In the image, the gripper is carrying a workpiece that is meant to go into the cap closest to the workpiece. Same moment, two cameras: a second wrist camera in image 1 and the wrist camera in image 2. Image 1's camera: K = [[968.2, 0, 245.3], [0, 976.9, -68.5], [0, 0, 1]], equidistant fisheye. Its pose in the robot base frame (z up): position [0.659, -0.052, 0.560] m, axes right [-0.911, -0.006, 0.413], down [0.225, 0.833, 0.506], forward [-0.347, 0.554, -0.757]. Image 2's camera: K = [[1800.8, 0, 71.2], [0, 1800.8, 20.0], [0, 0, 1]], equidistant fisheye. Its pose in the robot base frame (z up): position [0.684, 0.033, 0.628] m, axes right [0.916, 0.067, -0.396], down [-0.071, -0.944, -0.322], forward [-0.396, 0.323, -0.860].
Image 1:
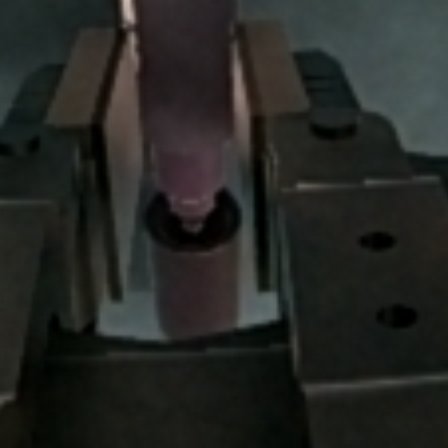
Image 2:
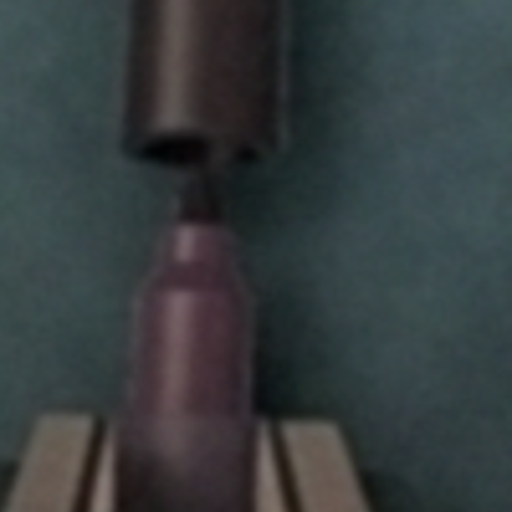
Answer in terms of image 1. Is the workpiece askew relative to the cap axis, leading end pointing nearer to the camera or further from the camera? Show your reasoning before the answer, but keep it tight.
If it were straight, the workpiece would be seen about 39° from end-on
It's seen about 42° from end-on
Its tail end leans 42 - 39 = 3° further from the camera, so its leading end points nearer to the camera
Answer: Nearer
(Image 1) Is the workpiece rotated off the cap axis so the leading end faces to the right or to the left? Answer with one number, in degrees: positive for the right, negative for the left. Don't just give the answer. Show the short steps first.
Leading end at (193, 229)
30 mm back along its center line: (186, 96)
If it were straight, that would be at (187, 103)
The difference has a component of 0.8 px to the left
At about 6.61 px/mm, that's 0.8 / 6.61 = 0.1 mm
Its tail end leans asin(0.1 / 30) = 0° that way
Answer: 0
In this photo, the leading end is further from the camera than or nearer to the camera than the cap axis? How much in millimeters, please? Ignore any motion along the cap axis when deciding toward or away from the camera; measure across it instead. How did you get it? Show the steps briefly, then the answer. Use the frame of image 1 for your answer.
Image 1: leading end at (193, 229), cap at (193, 215)
Image 2: leading end at (200, 166), cap at (200, 153)
Let g be the gap along the axis, d the offset away from image 1's camera, and s the offset to the right in image 1
s ≈ 0.0 mm
In image 1 it looks -2.4 mm out along the axis: 0.64 g + 0.77 d = -2.4
In image 2 it looks 1.3 mm out along the axis: 0.97 g + 0.26 d = 1.3
Solving: g = 2.8 mm, d = -5.4 mm
Answer: Nearer, 5.4 mm
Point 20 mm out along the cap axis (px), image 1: (189, 136)
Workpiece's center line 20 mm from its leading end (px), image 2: (191, 361)
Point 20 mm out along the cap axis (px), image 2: (191, 341)
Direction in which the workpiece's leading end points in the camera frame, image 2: [0.06, -0.96, 0.27]
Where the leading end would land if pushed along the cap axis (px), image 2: (201, 140)
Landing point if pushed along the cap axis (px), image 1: (194, 239)
